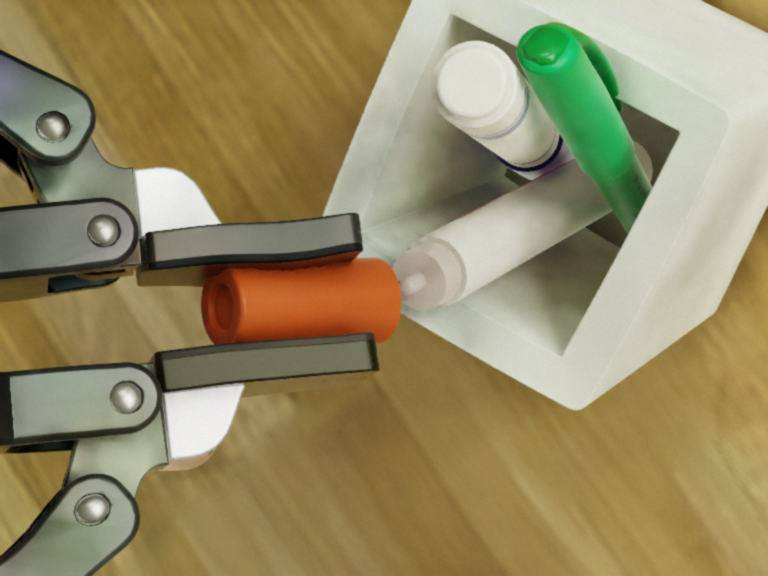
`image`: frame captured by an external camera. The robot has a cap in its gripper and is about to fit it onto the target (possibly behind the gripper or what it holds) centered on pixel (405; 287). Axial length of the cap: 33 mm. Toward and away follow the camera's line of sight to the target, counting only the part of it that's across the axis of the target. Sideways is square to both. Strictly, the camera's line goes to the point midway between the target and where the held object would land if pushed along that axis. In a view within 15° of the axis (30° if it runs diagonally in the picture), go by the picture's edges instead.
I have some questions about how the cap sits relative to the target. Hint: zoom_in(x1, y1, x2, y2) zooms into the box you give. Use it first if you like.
zoom_in(230, 190, 470, 430)
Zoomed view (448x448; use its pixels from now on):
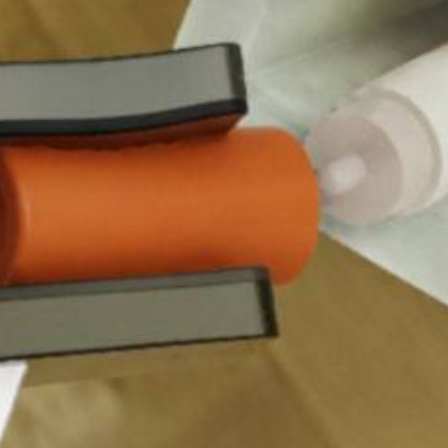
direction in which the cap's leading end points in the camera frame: [0.82, -0.03, 0.57]
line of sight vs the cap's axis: 55 degrees
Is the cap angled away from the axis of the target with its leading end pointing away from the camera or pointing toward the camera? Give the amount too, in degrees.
toward, 25 degrees
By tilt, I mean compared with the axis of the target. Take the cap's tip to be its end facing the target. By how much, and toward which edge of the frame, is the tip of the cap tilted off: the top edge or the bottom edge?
18° toward the bottom edge
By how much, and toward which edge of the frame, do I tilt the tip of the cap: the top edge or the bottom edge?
18° toward the top edge
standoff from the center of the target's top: 12.3 mm
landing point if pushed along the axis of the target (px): (325, 182)
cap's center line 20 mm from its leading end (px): (100, 213)
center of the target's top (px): (327, 181)
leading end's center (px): (274, 206)
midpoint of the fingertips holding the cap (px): (231, 199)
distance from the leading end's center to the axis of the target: 0.2 mm
